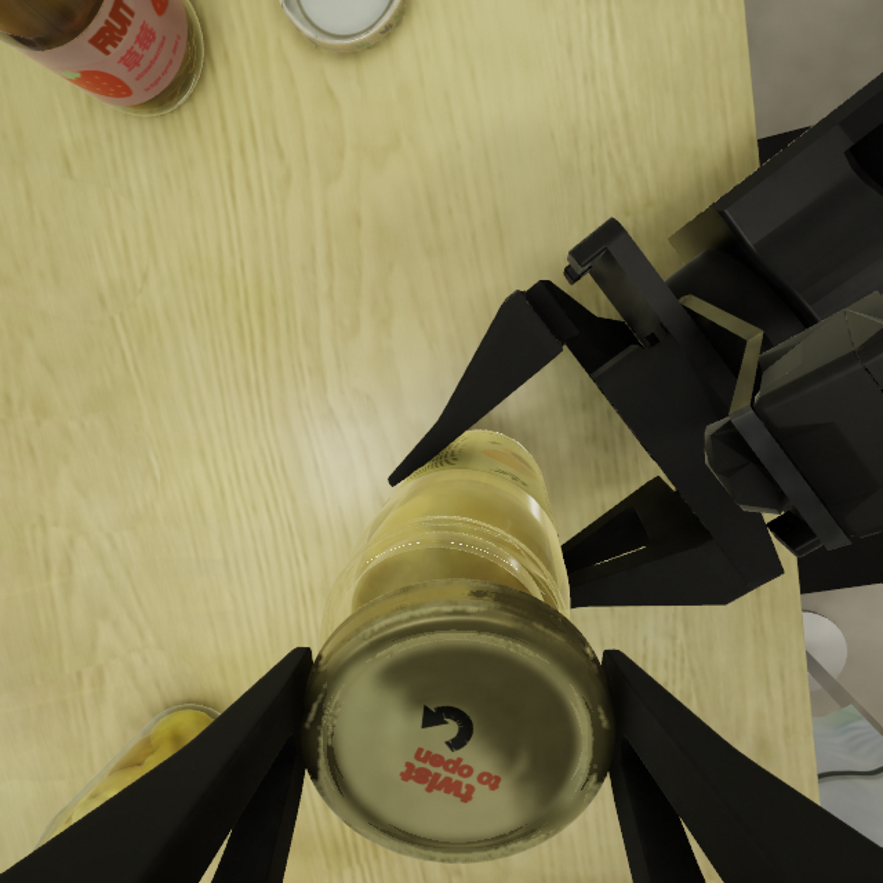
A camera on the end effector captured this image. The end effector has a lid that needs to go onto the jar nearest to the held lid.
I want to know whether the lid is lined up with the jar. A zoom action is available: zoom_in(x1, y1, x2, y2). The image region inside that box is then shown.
zoom_in(200, 320, 740, 860)
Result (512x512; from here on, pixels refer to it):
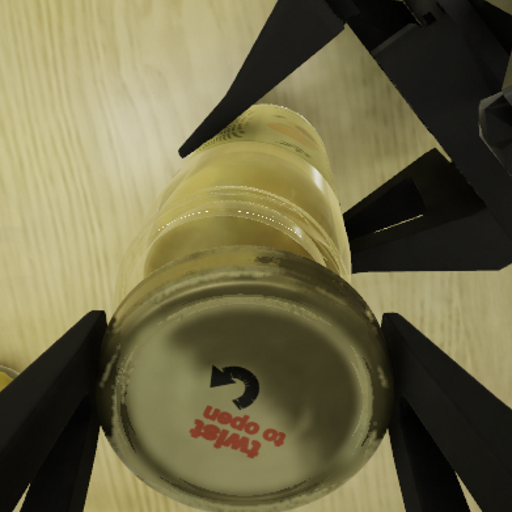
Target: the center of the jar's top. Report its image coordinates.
(228, 321)
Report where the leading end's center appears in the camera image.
(243, 371)
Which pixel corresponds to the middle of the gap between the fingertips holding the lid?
(243, 335)
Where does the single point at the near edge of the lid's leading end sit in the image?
(270, 245)
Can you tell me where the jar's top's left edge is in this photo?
(111, 294)
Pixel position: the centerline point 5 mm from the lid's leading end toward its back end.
(243, 391)
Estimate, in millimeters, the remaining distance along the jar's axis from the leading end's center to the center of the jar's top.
7.0 mm
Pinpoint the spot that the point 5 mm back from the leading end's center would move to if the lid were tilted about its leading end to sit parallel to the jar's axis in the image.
(240, 388)
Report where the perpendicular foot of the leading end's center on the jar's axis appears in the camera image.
(223, 340)
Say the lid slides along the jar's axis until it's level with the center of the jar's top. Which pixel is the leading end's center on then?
(246, 350)
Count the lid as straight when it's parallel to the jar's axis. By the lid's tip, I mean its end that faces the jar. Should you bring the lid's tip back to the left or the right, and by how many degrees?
The right, 7°
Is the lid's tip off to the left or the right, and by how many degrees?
The left, 7°
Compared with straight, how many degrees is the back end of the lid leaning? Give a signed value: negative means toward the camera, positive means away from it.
+5°
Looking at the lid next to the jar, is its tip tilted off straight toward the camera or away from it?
Its tip is tilted off toward the camera.
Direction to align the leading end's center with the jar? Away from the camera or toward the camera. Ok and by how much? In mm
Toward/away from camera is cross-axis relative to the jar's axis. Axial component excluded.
Toward, 5.6 mm
